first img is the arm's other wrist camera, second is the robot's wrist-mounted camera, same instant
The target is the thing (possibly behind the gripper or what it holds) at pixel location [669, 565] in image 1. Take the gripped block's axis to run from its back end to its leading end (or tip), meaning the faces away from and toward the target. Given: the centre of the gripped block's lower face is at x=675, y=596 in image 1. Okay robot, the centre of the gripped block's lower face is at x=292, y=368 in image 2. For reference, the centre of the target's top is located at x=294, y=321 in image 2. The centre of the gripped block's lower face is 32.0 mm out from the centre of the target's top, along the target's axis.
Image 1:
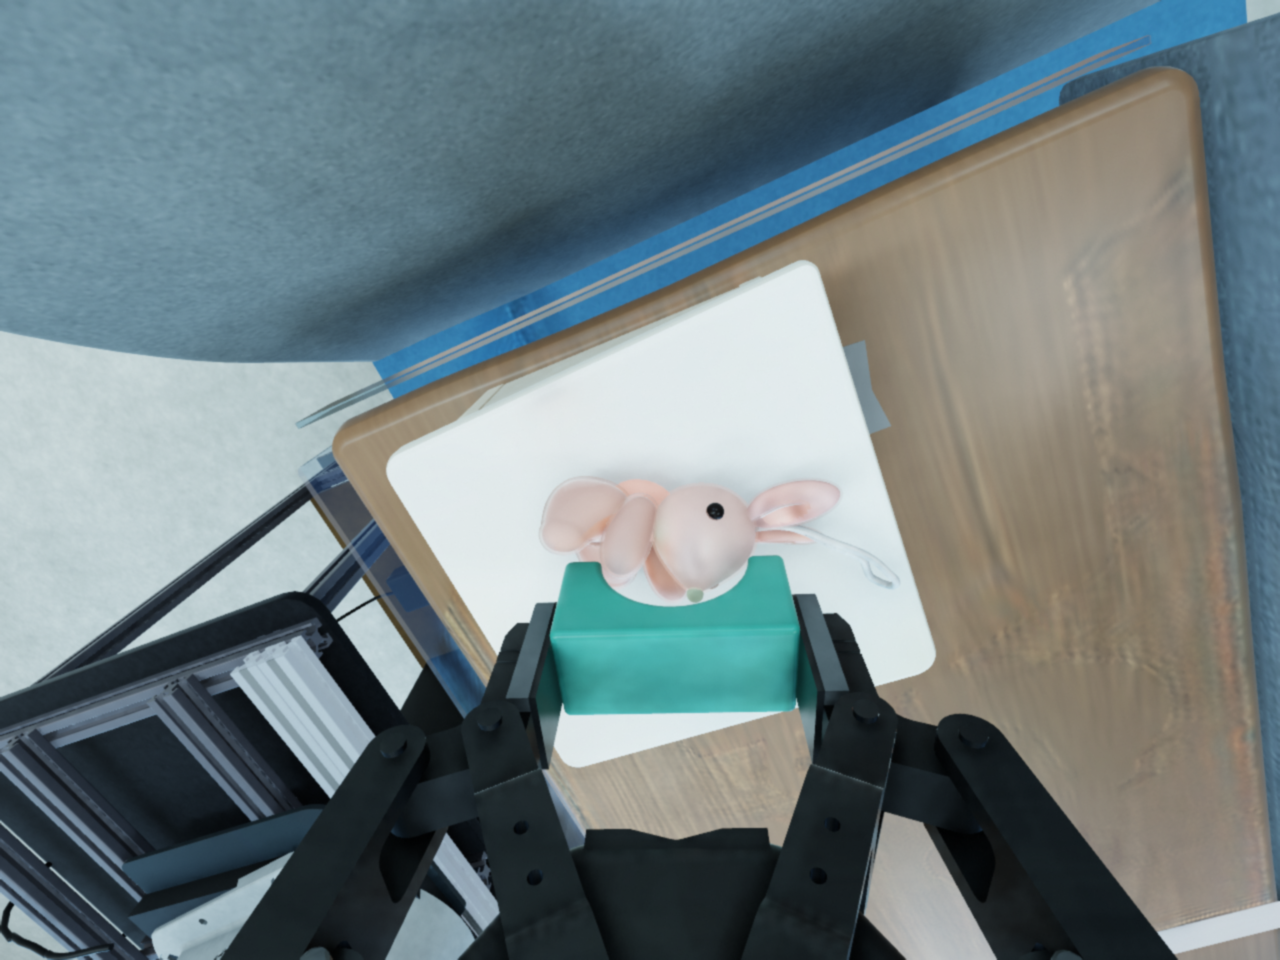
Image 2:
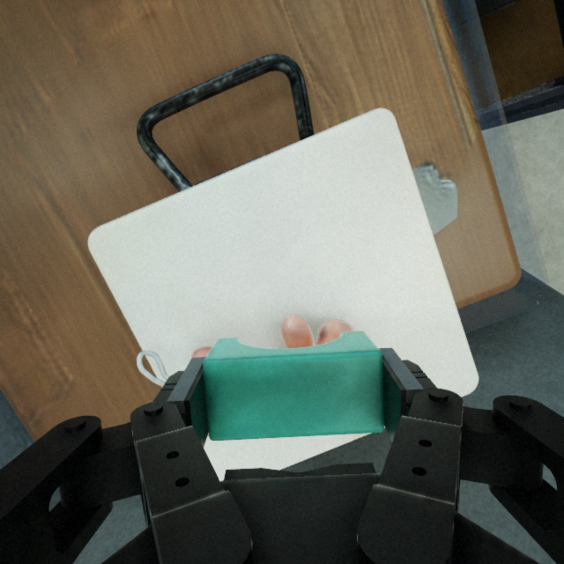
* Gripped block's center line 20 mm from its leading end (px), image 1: x=675, y=646
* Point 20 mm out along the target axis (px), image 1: x=668, y=599
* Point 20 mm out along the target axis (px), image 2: x=296, y=336
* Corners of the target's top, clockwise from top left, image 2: x=79, y=235, x=390, y=100, x=486, y=398, x=218, y=495
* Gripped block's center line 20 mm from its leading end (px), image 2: x=293, y=386
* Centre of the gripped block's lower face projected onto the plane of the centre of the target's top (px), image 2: x=289, y=339
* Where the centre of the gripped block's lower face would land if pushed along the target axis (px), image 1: x=675, y=542
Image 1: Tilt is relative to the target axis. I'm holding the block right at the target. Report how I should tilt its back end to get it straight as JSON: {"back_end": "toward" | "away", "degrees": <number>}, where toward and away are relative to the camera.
{"back_end": "toward", "degrees": 7}
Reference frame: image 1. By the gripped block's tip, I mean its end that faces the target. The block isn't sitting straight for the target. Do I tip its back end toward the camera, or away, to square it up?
Toward
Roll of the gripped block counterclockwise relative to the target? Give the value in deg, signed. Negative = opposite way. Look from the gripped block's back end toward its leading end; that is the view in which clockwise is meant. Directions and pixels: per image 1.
-19
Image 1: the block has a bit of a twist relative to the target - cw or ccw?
cw
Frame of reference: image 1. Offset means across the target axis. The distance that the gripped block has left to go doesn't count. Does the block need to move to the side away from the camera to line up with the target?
Yes
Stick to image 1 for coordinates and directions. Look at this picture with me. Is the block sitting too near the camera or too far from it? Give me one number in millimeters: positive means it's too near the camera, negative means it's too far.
+9.0 mm
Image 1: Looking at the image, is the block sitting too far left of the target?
No
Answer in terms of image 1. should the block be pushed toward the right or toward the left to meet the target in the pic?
toward the left
